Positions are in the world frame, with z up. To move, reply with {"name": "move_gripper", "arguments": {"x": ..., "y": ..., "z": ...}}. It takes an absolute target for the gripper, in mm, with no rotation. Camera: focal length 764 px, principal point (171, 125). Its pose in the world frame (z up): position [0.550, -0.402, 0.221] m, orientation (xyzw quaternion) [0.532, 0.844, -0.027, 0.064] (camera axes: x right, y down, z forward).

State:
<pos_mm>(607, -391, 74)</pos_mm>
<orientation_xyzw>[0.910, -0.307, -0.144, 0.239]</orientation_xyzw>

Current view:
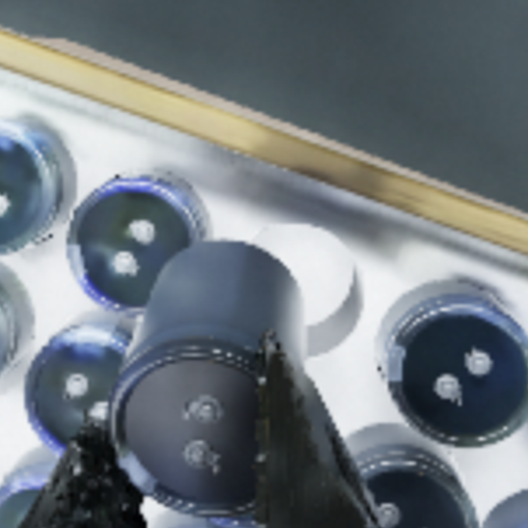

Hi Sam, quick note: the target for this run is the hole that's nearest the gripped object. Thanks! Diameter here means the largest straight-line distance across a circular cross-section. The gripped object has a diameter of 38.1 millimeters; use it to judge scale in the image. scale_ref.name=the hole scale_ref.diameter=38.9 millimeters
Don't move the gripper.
{"name": "move_gripper", "arguments": {"x": 607, "y": -391, "z": 74}}
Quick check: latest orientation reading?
[0.910, -0.307, -0.144, 0.239]
